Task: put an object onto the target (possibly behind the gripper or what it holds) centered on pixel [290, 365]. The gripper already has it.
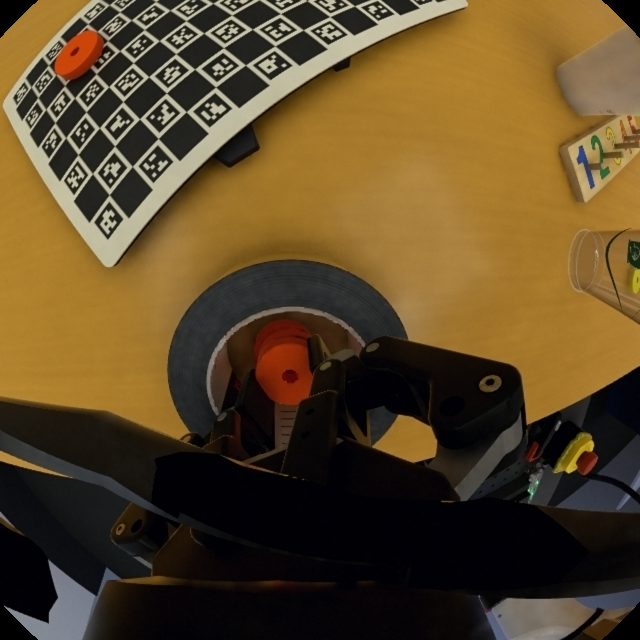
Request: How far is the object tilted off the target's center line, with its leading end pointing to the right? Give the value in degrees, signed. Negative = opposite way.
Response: 3.4

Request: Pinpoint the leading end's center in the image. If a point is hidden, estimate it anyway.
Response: x=290, y=367

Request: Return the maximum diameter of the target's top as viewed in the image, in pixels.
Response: 65

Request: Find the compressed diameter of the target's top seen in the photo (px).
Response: 58

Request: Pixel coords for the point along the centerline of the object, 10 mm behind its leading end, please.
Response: x=290, y=376

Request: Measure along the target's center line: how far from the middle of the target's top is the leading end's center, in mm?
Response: 2.6 mm

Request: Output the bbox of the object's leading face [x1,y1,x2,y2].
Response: [257, 336, 323, 395]

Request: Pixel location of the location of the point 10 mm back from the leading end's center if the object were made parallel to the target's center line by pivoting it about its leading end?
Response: x=291, y=376

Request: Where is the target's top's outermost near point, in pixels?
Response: x=287, y=334

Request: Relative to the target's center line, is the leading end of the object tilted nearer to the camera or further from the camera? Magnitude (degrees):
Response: 0.3 degrees further

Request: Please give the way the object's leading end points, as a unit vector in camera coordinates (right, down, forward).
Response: [-0.08, -0.30, 0.95]

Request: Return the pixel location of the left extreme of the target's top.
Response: x=257, y=368
